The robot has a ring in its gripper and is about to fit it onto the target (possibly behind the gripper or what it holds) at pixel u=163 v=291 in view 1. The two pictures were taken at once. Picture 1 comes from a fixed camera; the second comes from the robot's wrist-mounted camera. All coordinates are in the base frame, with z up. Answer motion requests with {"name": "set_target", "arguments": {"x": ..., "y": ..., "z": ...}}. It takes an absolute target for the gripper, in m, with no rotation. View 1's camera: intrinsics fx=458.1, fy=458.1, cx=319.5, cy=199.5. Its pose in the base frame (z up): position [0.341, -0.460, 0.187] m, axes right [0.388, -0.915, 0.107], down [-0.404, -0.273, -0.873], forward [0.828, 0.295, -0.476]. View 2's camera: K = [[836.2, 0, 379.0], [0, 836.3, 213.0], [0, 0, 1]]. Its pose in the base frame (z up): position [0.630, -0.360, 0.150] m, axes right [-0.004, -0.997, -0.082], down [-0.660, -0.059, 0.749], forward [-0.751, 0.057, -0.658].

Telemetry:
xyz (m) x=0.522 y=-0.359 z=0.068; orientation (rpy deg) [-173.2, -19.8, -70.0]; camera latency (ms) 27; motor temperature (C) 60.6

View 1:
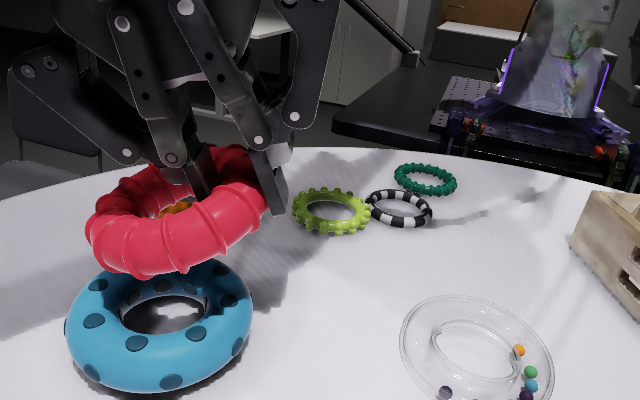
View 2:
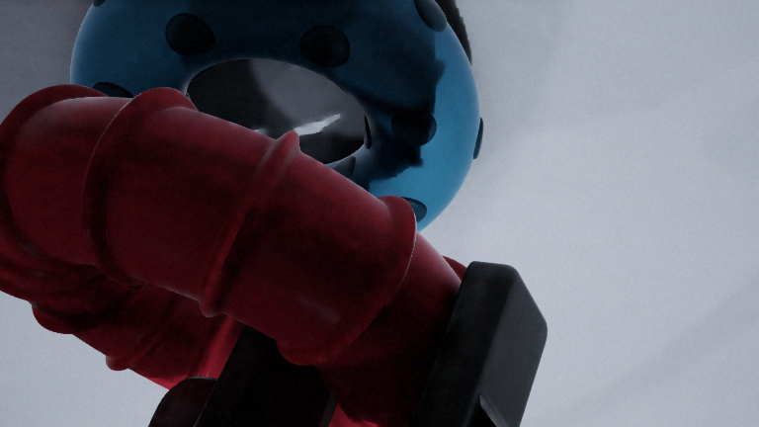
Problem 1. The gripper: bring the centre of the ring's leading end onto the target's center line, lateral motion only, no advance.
{"name": "set_target", "arguments": {"x": 0.504, "y": -0.352, "z": 0.068}}

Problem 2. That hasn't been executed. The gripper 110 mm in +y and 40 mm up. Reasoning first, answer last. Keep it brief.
Now at x=0.522 y=-0.359 z=0.068
Move by x=0.000 y=0.110 z=0.040
x: 0.522 + 0.000 = 0.522
y: -0.359 + 0.110 = -0.249
z: 0.068 + 0.040 = 0.108
Answer: {"name": "set_target", "arguments": {"x": 0.522, "y": -0.249, "z": 0.108}}

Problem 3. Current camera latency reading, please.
27 ms
